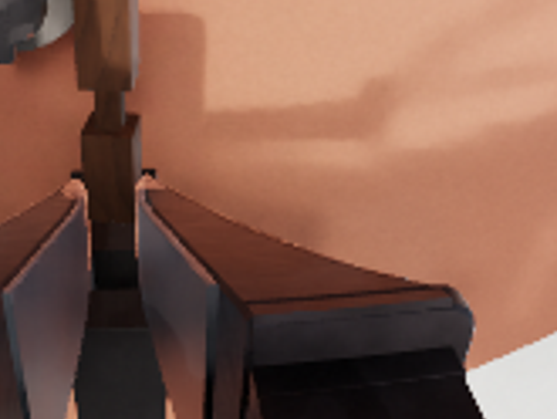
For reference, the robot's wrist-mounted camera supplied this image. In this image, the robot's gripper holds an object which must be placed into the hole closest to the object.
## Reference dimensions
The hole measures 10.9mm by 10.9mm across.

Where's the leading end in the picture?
(114, 208)
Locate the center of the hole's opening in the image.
(117, 269)
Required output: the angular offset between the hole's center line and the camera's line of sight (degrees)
41 degrees
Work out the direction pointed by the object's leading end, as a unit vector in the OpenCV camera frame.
[0.01, 0.88, 0.47]
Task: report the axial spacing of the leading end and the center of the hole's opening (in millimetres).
15 mm
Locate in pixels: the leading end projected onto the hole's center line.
(114, 220)
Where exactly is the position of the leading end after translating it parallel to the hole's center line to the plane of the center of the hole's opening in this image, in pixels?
(117, 257)
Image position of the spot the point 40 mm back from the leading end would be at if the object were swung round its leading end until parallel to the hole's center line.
(105, 41)
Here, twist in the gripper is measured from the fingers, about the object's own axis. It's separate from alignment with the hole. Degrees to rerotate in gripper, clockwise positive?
-11°
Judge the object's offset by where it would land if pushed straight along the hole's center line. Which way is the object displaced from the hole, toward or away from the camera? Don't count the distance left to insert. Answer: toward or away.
away
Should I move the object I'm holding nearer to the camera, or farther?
I should move it nearer.
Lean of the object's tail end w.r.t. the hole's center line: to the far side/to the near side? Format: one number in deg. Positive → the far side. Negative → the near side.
10
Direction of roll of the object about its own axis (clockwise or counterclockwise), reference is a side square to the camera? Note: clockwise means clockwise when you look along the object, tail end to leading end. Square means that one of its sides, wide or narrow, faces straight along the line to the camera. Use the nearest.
clockwise
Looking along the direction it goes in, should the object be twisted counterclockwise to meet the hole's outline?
Yes.
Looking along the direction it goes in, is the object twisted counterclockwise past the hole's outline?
No.
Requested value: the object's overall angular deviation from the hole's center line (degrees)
10 degrees
